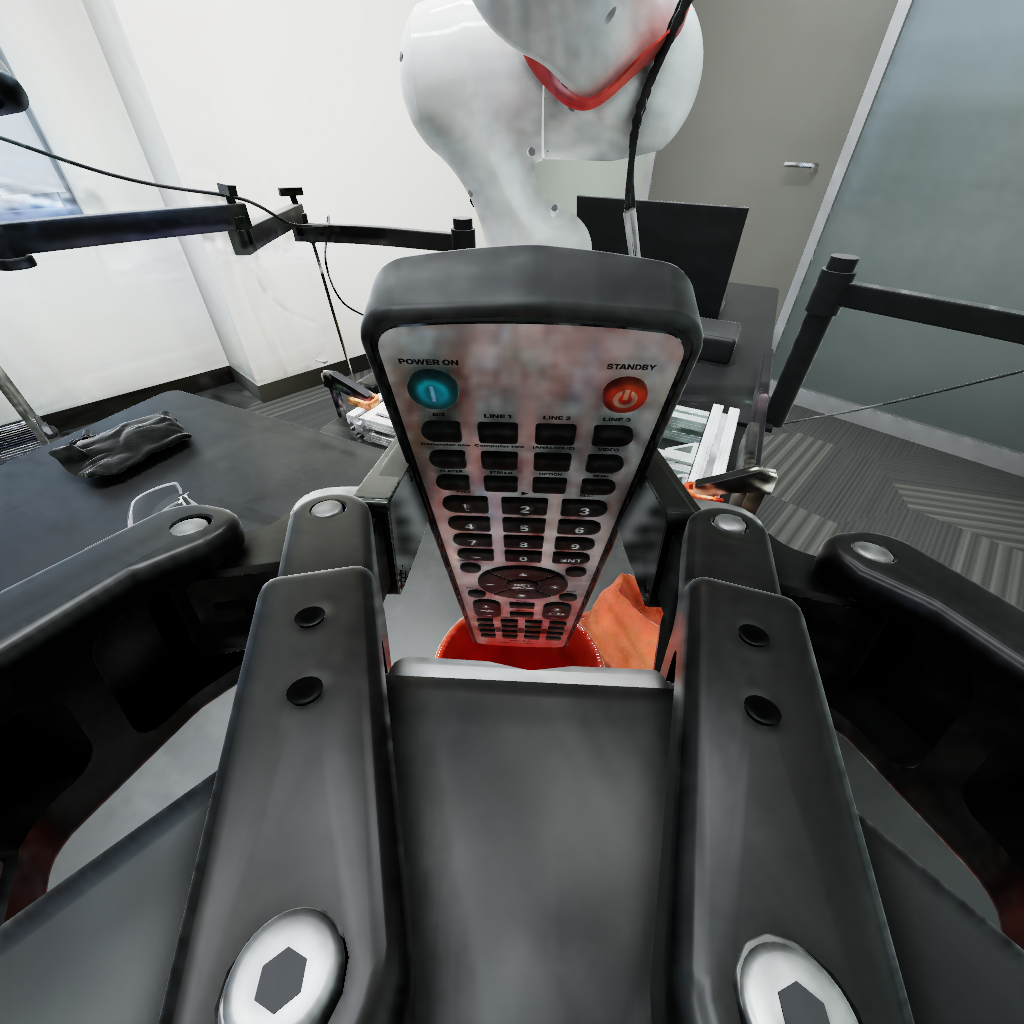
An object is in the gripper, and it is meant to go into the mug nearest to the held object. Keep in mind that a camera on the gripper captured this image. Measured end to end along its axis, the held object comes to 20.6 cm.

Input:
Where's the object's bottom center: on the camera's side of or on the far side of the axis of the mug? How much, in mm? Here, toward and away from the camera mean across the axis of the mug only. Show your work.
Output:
Bottom at (520, 629), mug at (518, 667)
Gap along the axis ≈ 7.5 mm
Pushed straight in, it lands at (520, 637)
Its miss has a component of 29.9 px away from the camera
Scale that way ≈ 1.67 px/mm
Offset = 29.9 / 1.67 = 17.9 mm
So: 17.9 mm to the far side
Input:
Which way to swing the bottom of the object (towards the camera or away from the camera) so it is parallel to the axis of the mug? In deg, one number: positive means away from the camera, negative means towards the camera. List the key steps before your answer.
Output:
If it were straight, the object would be seen about 34° from end-on
It's seen about 14° from end-on
Its back end leans 34 - 14 = 20° towards the camera, so its bottom points away from the camera
So: -20
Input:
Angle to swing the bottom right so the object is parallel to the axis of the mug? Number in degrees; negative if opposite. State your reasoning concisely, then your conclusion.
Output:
Bottom at (520, 629)
50 mm back along its center line: (521, 601)
If it were straight, that would be at (523, 568)
The difference has a component of 0.6 px left
At about 2.2 px/mm, that's 0.6 / 2.2 = 0.3 mm
Its back end leans asin(0.3 / 50) = 0° that way
So: 0
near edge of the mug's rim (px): (514, 752)
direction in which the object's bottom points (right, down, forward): [0.01, 0.48, 0.88]
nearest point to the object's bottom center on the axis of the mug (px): (519, 659)
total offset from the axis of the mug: 17.9 mm
